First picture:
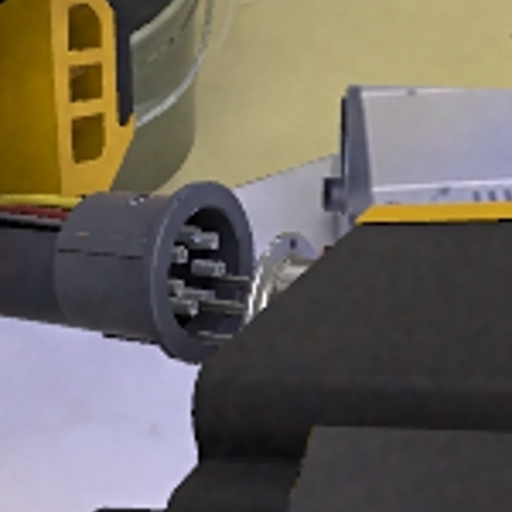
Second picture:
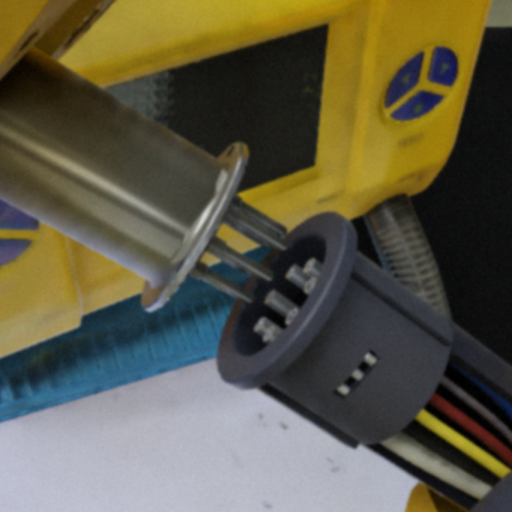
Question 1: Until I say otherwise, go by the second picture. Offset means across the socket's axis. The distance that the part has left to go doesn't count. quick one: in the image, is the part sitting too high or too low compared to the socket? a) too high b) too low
a

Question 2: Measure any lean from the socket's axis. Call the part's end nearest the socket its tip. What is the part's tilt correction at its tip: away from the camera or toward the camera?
The tip needs 3° away from the camera.

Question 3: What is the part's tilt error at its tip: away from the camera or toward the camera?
The tip is off by 3° toward the camera.

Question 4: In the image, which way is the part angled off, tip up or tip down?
Tip up

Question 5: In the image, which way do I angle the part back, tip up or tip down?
Tip down

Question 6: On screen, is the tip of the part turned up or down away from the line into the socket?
up

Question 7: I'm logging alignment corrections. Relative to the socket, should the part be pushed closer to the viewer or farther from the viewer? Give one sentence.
It should be pushed closer to the viewer.
